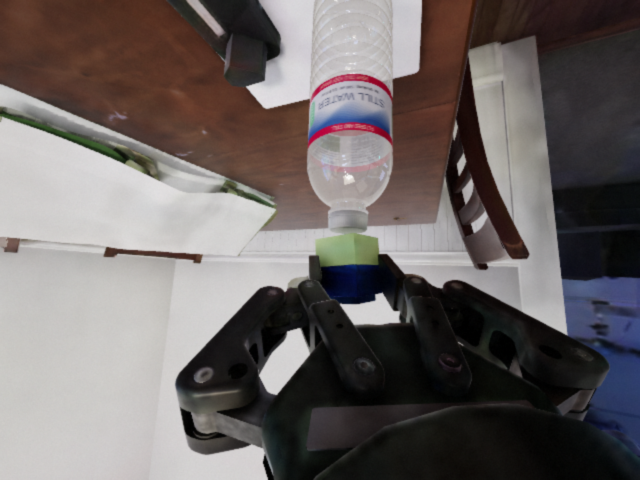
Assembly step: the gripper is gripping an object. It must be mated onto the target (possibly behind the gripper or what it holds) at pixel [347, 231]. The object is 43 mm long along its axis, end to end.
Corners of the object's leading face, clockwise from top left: x=314, y=239, x=353, y=232, x=378, y=237, x=341, y=243
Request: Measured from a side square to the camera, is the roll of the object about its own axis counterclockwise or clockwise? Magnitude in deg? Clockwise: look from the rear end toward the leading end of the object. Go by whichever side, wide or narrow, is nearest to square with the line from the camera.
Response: 34.2° counterclockwise
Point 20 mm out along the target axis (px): x=347, y=258
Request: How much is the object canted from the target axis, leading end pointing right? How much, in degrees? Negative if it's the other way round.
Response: -4.2
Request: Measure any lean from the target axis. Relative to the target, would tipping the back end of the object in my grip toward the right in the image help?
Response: No
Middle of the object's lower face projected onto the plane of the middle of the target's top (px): x=347, y=229
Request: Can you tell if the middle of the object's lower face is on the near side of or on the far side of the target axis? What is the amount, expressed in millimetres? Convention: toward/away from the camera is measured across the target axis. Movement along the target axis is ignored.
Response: Unclear from this view: somewhere between 8.0 mm to the near side and 9.0 mm to the far side. I'd look again from closer, or from another side.
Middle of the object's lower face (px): x=346, y=238
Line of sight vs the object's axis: 81.1°
